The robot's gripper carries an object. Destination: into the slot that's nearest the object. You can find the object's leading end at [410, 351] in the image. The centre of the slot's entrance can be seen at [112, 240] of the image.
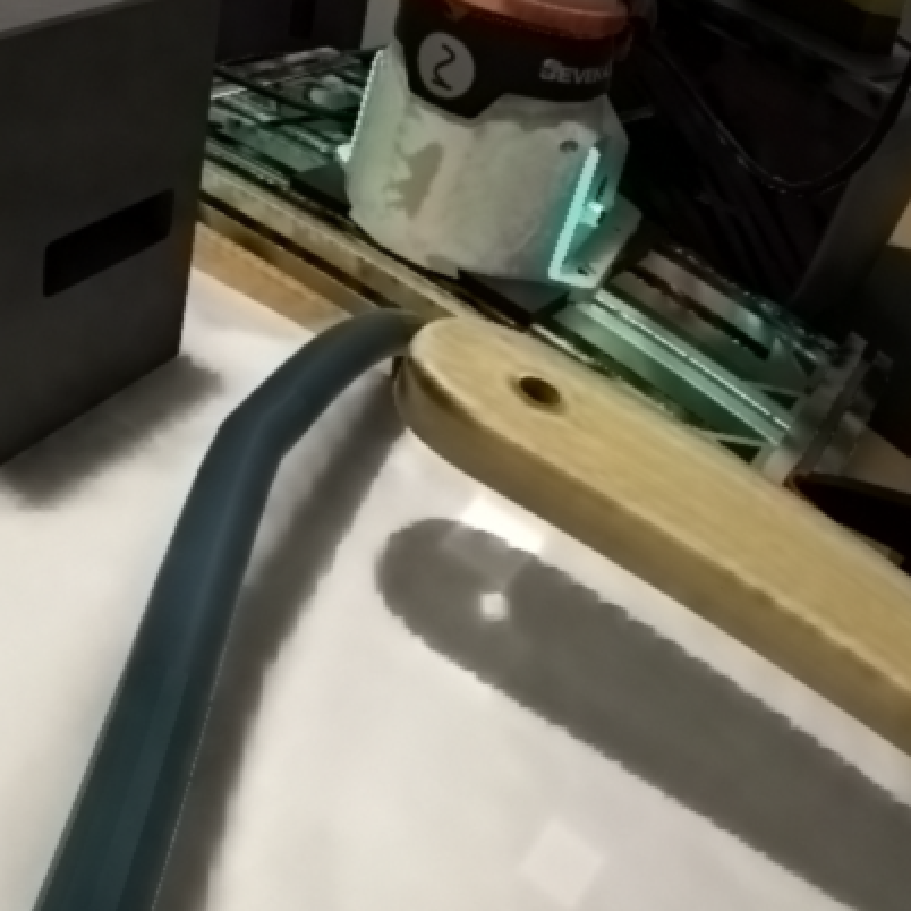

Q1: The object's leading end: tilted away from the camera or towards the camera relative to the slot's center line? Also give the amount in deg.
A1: 4° towards
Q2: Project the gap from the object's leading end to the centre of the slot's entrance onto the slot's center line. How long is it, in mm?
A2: 46.4 mm
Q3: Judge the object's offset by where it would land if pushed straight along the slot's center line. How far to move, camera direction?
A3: 7.5 mm toward the camera.
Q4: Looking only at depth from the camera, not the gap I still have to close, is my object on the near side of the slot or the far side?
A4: It's on the far side.
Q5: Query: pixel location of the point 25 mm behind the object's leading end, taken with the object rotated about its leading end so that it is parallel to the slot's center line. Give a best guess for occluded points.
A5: [568, 442]
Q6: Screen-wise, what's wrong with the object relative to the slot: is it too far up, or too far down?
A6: It's too far up on the screen.
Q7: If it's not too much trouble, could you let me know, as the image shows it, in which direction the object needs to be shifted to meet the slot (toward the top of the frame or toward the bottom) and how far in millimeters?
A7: Toward the bottom of the frame, 5.6 mm
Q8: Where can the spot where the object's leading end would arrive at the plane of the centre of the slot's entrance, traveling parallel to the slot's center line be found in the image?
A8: [151, 219]
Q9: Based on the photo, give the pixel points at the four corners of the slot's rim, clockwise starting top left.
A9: [44, 245], [175, 185], [169, 237], [42, 301]
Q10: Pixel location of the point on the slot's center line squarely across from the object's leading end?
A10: [377, 380]
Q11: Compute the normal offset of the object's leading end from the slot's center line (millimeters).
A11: 9.3
